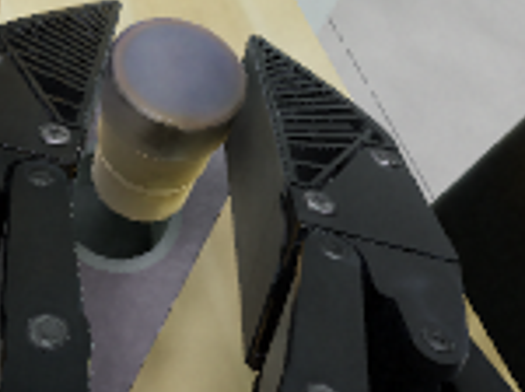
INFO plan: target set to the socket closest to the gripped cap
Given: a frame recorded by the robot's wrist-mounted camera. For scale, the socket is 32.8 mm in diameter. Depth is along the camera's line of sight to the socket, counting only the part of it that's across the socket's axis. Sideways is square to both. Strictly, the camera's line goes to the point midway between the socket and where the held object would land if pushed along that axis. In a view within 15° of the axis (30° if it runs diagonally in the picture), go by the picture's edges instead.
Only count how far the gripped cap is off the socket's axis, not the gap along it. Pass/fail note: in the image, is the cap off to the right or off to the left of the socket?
Off to the right
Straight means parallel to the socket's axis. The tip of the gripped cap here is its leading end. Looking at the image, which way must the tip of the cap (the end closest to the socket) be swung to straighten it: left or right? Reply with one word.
left
